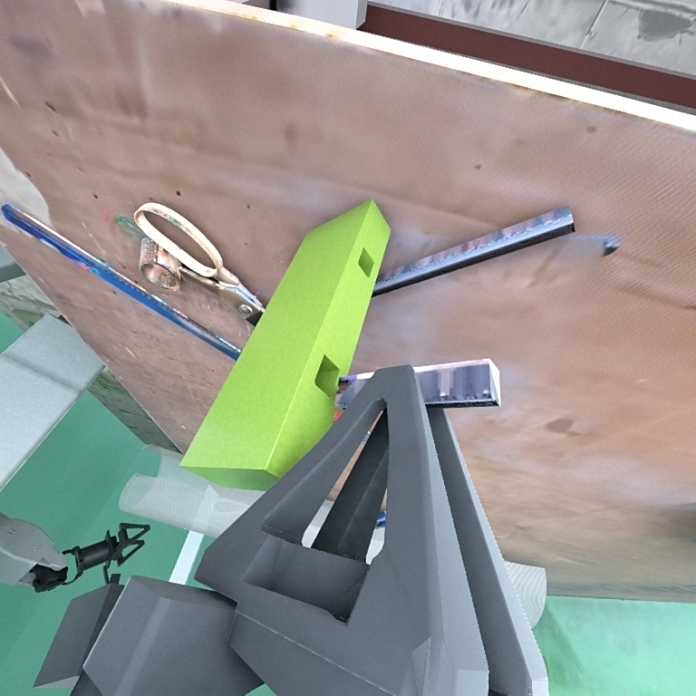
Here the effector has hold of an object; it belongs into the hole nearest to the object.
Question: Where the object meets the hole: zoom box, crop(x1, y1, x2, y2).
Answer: crop(300, 310, 460, 470)
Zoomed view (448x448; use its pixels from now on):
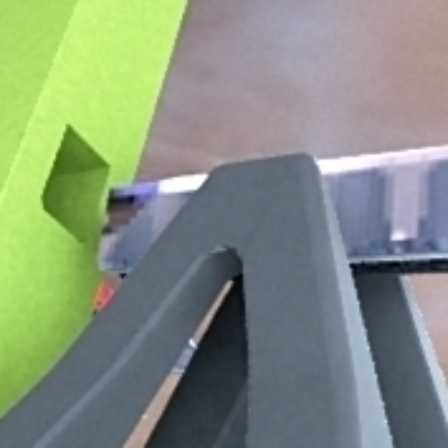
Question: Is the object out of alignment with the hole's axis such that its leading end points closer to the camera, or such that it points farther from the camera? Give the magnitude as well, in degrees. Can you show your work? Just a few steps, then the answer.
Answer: Leading end at [123, 237]
30 mm back along its center line: [313, 217]
If it were straight, that would be at [315, 213]
The difference has a component of 2.5 px closer to the camera
At about 3.6 px/mm, that's 2.5 / 3.6 = 0.7 mm
Its back end leans asin(0.7 / 30) = 1° that way, so its leading end points farther from the camera
Answer: Farther, 1°
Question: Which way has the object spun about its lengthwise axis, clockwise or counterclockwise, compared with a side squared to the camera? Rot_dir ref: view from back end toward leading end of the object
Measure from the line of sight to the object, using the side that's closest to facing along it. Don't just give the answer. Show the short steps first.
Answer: Across its leading end, its midline runs from [116, 277] to [129, 199]
Square to the camera, that would run from [127, 279] to [118, 196]
So it's rolled about 24° clockwise
Answer: Clockwise
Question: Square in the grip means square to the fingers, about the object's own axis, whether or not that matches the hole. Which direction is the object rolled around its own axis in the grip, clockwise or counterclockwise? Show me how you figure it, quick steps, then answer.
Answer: Across its leading end, its midline runs from [116, 277] to [129, 199]
Square in the fingers, that would run from [112, 274] to [133, 202]
So it's rolled about 10° counterclockwise
Answer: Counterclockwise
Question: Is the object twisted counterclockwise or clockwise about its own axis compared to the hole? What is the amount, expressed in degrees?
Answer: Counterclockwise, 12°
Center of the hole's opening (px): [76, 184]
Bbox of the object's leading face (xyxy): [95, 187, 148, 287]
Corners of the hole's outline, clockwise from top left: [67, 122], [111, 166], [85, 247], [37, 204]
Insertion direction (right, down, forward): [-0.80, 0.18, 0.58]
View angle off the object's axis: 51°
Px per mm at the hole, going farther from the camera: 4.3
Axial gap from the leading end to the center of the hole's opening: 7.6 mm
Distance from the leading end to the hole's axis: 8.6 mm
